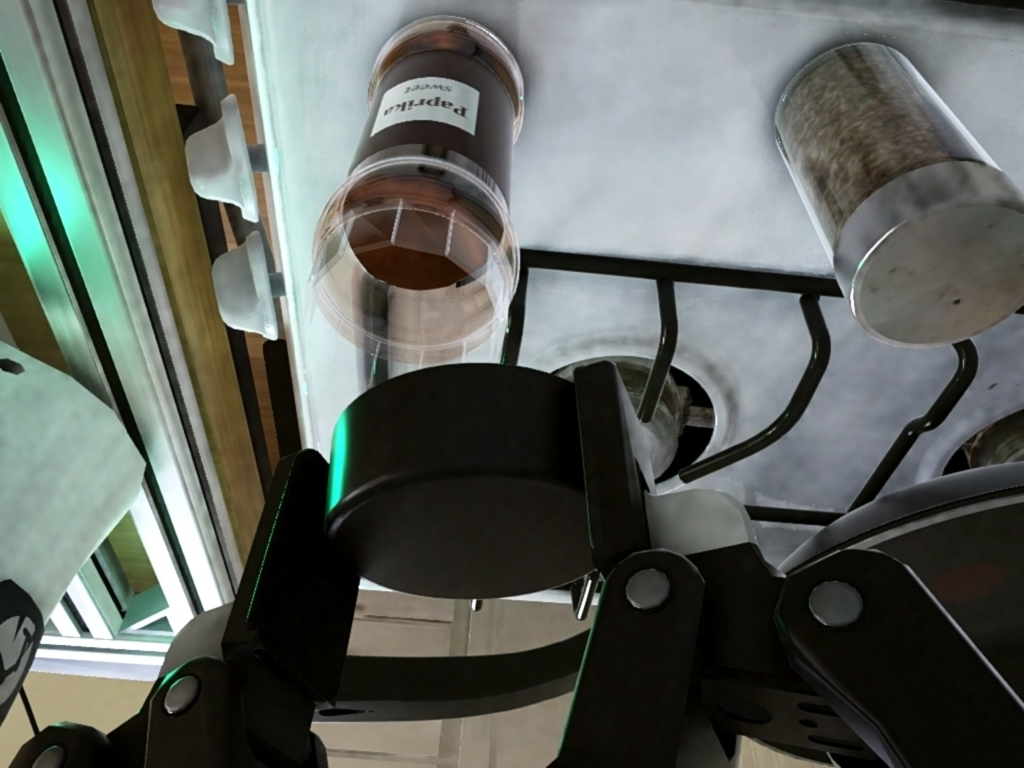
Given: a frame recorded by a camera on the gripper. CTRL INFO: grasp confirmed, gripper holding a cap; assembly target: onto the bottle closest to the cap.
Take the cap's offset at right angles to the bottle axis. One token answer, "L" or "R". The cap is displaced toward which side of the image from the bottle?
R
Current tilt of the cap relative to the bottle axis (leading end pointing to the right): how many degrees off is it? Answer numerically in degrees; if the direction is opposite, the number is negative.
-5
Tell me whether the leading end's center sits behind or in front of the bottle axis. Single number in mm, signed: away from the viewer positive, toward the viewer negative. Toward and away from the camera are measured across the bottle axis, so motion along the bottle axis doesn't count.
-5.8
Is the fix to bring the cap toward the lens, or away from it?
Away from the lens, 5.8 mm.
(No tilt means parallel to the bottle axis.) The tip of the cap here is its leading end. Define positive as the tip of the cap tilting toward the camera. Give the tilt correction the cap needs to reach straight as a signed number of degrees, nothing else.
-8
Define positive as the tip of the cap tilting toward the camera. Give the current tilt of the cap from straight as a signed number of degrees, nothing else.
8
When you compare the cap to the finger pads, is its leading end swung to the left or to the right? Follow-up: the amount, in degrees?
2° right
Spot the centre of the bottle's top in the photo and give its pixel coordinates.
(404, 325)
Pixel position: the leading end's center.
(475, 447)
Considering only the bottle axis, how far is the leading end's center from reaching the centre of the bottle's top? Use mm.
36.9 mm
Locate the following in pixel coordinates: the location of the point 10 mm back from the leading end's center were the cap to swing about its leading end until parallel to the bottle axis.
(471, 492)
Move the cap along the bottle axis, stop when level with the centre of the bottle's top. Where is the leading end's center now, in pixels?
(485, 315)
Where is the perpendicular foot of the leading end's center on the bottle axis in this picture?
(379, 457)
